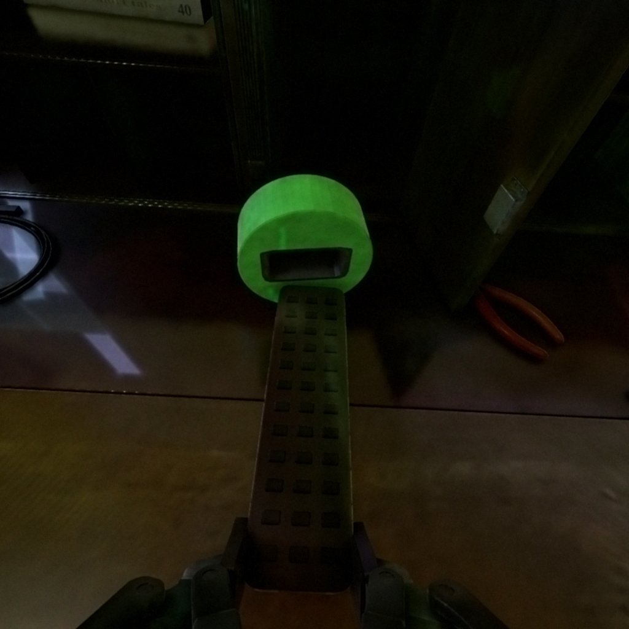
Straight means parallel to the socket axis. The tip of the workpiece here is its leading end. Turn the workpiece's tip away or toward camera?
toward
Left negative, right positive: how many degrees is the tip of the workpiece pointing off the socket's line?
8°
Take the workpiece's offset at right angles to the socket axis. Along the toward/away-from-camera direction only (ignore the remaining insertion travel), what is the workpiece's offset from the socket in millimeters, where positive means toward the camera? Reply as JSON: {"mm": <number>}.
{"mm": -26.4}
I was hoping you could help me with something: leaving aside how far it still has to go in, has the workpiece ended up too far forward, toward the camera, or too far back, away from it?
back
